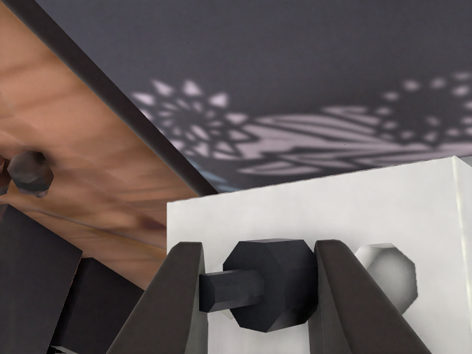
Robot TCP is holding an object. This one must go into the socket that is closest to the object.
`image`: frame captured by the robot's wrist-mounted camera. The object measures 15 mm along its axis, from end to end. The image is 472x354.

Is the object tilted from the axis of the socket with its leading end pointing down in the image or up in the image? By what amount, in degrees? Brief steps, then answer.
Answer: Leading end at [296, 278]
10 mm back along its center line: [235, 288]
If it were straight, that would be at [248, 277]
The difference has a component of 10.8 px down in the image
At about 9.61 px/mm, that's 10.8 / 9.61 = 1.1 mm
Its back end leans asin(1.1 / 10) = 6° that way, so its leading end points up in the image
So: 6° up
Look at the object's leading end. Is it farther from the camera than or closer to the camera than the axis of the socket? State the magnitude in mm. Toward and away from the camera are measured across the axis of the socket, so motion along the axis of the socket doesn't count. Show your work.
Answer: Leading end at [296, 278], socket at [379, 281]
Gap along the axis ≈ 19.9 mm
Pushed straight in, it lands at [364, 280]
Its miss has a component of 15.0 px farther from the camera
Scale that way ≈ 6.48 px/mm
Offset = 15.0 / 6.48 = 2.3 mm
So: 2.3 mm farther
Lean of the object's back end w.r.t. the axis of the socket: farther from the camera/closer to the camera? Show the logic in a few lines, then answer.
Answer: If it were straight, the object would be seen about 30° from end-on
It's seen about 41° from end-on
Its back end leans 41 - 30 = 11° farther from the camera, so its leading end points closer to the camera
So: Farther
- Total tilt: 13°
